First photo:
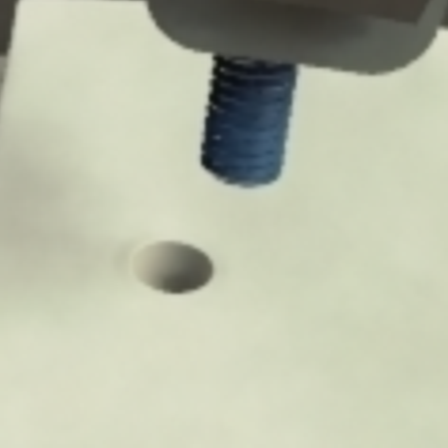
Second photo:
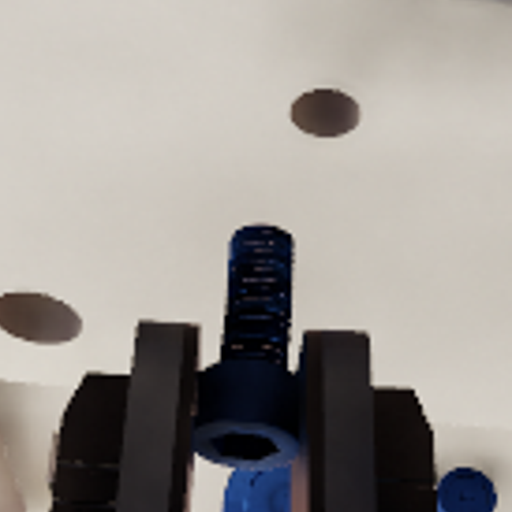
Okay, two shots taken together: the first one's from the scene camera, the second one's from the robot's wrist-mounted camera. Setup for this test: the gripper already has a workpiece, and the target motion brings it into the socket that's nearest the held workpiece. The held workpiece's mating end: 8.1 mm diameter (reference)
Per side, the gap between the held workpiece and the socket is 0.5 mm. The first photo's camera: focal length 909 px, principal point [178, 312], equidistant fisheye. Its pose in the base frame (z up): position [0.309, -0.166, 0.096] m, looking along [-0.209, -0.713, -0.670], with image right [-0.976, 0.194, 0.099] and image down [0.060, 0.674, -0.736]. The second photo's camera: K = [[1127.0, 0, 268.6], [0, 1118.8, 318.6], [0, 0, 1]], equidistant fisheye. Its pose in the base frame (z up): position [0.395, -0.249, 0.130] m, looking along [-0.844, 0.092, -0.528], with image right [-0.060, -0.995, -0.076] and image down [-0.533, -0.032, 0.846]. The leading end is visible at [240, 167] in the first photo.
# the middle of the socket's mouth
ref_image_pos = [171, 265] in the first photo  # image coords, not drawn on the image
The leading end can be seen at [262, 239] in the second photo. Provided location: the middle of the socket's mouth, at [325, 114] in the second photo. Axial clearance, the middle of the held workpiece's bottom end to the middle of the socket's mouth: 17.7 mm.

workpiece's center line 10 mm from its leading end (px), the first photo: [255, 74]
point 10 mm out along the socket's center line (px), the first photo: [180, 192]
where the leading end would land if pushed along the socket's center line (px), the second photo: [273, 131]
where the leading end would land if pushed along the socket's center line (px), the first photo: [217, 304]

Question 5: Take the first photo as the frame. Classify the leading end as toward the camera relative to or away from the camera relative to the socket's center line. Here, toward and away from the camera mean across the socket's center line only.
toward
